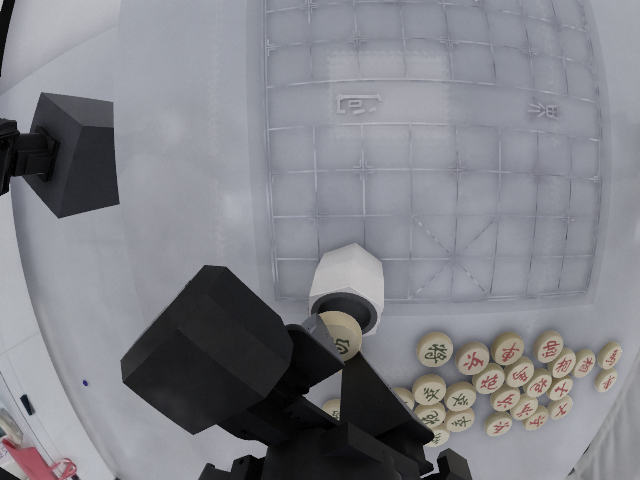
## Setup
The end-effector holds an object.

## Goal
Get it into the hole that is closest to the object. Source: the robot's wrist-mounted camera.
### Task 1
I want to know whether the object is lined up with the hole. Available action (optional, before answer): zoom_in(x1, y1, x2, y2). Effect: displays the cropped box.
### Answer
zoom_in(280, 260, 410, 390)
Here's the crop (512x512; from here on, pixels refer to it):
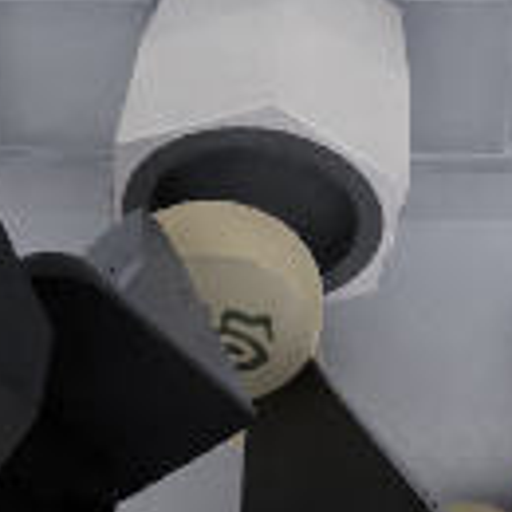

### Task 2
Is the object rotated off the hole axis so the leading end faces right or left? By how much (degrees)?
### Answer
Left, 2°

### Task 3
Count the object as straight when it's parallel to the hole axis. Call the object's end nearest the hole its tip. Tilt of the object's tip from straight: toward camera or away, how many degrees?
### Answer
Away, 10°

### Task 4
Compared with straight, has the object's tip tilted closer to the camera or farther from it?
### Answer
Farther from the camera.

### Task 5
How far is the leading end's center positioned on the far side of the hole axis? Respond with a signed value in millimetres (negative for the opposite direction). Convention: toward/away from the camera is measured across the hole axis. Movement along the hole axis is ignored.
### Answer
-2.3
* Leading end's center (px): (214, 279)
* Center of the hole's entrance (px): (252, 222)
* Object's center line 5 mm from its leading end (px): (212, 299)
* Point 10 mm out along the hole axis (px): (246, 264)

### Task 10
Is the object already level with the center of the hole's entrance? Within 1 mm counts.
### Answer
No
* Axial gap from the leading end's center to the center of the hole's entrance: 16.4 mm
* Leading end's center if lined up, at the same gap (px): (242, 292)
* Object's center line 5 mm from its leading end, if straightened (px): (210, 302)
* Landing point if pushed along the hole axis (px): (225, 210)
